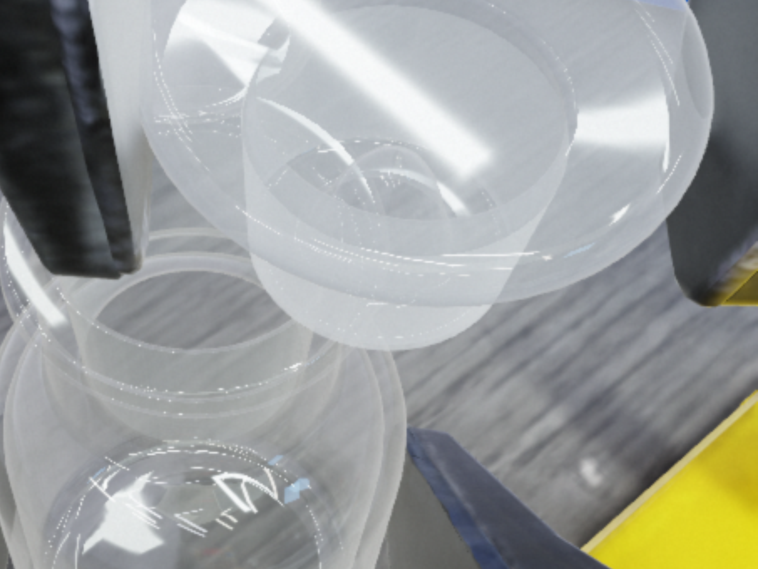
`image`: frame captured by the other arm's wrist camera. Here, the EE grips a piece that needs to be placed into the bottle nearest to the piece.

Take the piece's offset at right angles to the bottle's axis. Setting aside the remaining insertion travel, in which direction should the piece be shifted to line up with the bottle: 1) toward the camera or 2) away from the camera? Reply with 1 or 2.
2

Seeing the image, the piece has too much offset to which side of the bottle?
The right
